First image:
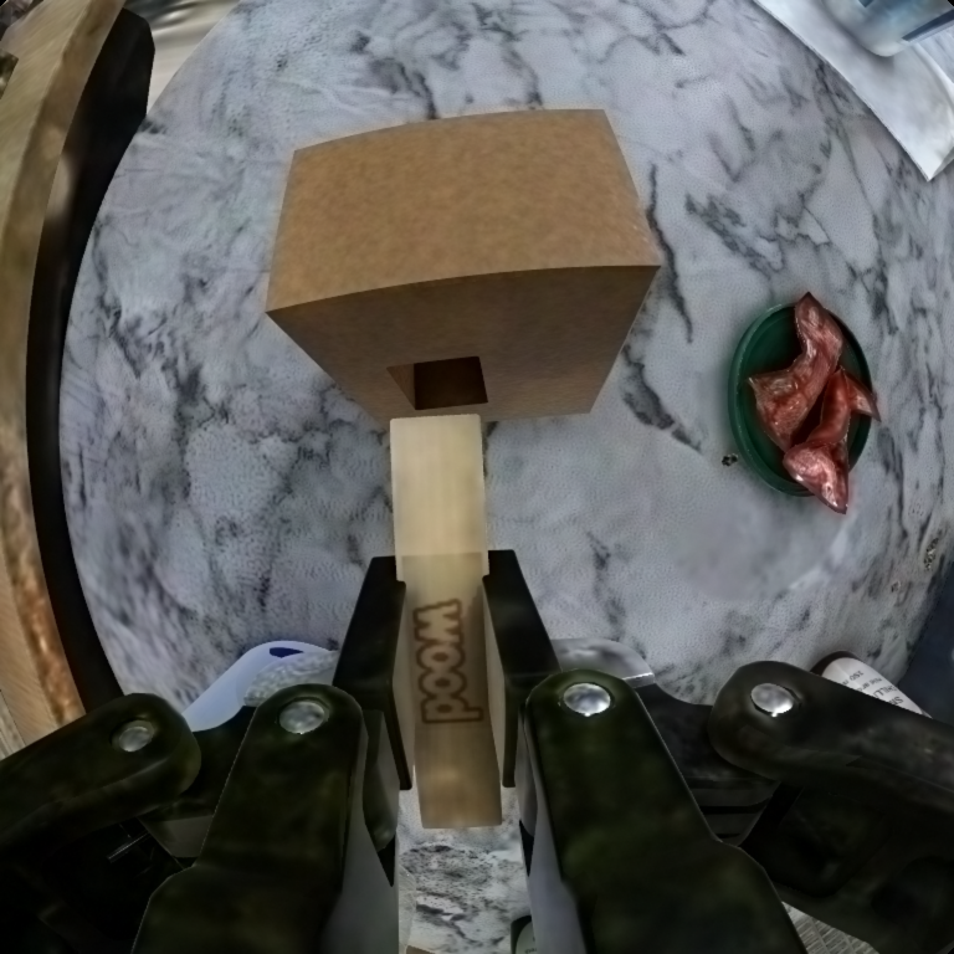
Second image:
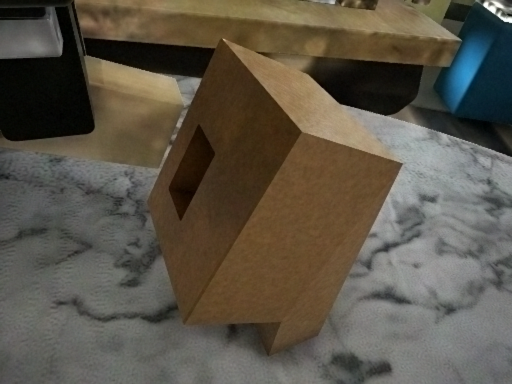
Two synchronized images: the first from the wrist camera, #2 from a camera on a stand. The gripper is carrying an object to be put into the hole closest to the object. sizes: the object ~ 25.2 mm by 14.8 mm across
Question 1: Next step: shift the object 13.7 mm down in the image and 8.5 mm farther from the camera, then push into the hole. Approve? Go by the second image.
Not yet. Tilt the object's back end 3.2° up in the image and 3.5° closer to the camera, pivoting on its leading end. Roll it 6.6° counterclockwise, as seen from its back end. Then make that move, and push it straight in.

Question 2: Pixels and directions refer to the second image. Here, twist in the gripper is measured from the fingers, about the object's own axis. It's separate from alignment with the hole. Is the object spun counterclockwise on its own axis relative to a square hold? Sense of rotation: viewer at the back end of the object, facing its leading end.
yes
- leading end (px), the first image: (438, 430)
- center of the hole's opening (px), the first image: (442, 386)
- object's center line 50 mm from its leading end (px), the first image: (453, 691)
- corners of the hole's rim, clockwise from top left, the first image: (385, 367), (479, 355), (488, 402), (415, 410)
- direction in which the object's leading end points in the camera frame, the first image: [-0.06, -0.99, 0.09]
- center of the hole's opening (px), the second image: (189, 172)
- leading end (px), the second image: (167, 124)
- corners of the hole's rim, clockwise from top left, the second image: (198, 123), (215, 153), (180, 221), (168, 188)
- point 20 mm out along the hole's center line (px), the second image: (134, 161)
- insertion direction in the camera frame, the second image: [0.81, 0.15, 0.57]
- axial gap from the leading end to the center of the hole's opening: 15.0 mm
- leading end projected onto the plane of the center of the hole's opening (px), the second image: (209, 135)
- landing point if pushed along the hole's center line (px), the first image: (434, 357)
